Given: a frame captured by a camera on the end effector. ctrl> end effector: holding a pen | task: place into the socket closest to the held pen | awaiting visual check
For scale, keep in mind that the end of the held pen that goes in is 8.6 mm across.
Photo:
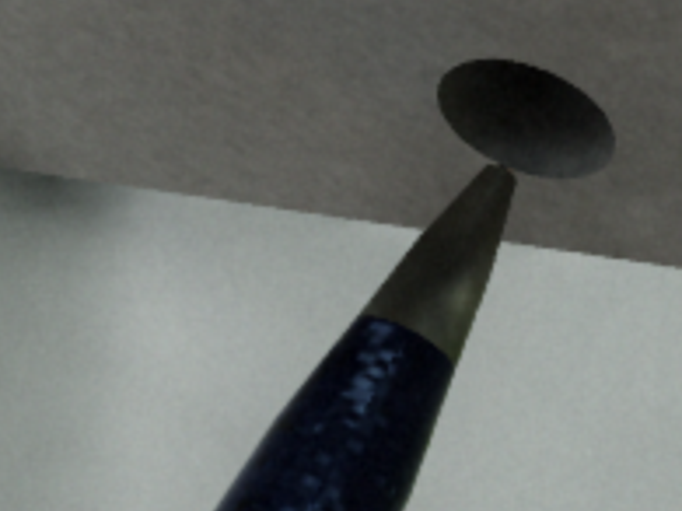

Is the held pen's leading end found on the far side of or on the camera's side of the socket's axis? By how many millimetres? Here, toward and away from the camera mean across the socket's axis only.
0 mm

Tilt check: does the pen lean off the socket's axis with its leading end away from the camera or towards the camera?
towards

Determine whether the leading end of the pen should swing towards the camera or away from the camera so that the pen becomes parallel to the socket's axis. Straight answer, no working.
away
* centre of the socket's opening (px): (525, 120)
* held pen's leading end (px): (500, 174)
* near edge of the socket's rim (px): (548, 71)
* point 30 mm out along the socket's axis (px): (352, 485)
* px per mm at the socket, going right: 14.6
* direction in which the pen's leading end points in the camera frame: [0.50, -0.84, 0.20]
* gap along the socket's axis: 4 mm
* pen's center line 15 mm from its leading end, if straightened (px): (416, 354)
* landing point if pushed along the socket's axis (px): (524, 123)
